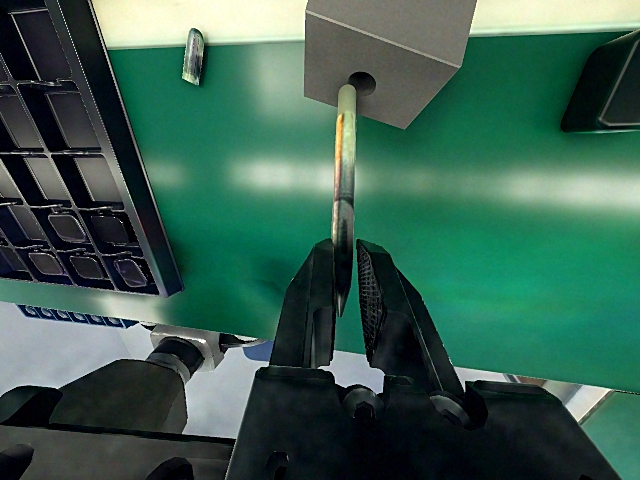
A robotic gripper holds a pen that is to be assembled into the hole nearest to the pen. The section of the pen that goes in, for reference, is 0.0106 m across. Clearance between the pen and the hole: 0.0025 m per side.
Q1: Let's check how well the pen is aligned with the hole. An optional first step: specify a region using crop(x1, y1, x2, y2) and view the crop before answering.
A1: crop(300, 50, 410, 160)
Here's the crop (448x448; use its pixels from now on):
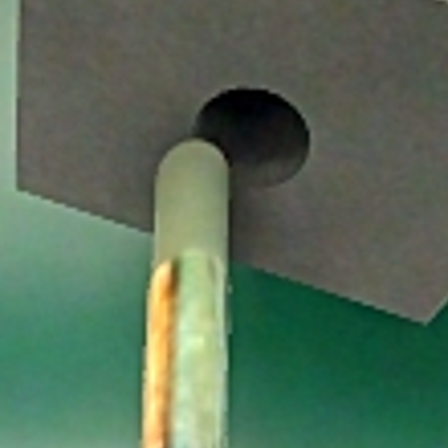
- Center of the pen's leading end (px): (193, 167)
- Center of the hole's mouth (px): (250, 141)
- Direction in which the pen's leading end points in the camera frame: [0.05, -0.99, 0.15]
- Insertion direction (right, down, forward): [0.26, -0.97, 0.05]
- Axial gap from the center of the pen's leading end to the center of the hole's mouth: 0.2 cm
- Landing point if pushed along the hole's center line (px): (197, 151)

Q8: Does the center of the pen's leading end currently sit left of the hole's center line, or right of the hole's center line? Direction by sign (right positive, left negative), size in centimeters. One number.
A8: -0.7

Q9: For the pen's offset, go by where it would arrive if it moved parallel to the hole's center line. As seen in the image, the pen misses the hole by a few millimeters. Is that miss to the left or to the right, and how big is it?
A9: To the left, 7 mm

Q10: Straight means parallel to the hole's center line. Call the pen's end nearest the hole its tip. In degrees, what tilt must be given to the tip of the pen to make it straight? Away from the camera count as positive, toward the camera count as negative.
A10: -6°

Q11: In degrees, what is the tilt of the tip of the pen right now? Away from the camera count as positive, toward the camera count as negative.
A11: +6°

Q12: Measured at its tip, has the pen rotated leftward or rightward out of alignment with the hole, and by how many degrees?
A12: Leftward, 12°

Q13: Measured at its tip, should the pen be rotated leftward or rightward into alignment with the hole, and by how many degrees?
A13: Rightward, 12°

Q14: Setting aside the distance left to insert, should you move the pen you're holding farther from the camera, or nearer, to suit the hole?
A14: Nearer
